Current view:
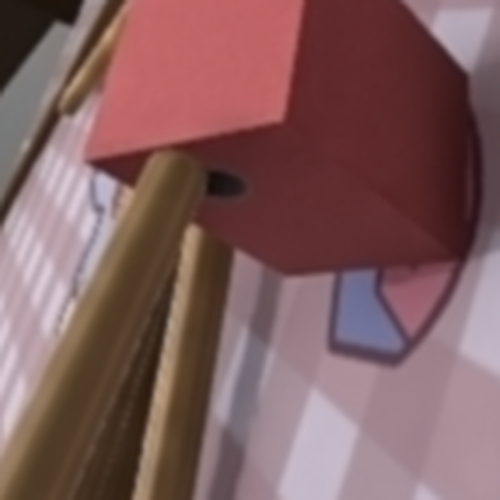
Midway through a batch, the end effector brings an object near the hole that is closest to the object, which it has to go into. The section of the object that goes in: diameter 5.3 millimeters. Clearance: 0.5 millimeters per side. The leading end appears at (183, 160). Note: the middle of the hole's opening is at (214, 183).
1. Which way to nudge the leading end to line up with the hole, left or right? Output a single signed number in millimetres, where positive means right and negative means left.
+3.1
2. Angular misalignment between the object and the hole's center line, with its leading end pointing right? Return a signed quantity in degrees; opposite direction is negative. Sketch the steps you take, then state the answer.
Leading end at (183, 160)
20 mm back along its center line: (63, 417)
If it were straight, that would be at (119, 431)
The difference has a component of 58.5 px left
At about 14.85 px/mm, that's 58.5 / 14.85 = 3.9 mm
Its back end leans asin(3.9 / 20) = 11° that way, so its leading end points right
=> +11
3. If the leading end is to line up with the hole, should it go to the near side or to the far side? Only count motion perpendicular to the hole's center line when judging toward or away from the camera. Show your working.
Leading end at (183, 160), hole at (214, 183)
Gap along the axis ≈ 2.3 mm
Pushed straight in, it lands at (189, 135)
Its miss has a component of 43.1 px to the near side
Scale that way ≈ 4.55 px/mm
Offset = 43.1 / 4.55 = 9.5 mm
=> far side
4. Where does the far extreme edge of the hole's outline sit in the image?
(211, 196)
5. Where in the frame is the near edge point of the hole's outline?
(217, 170)
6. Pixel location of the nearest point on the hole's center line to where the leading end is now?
(209, 207)
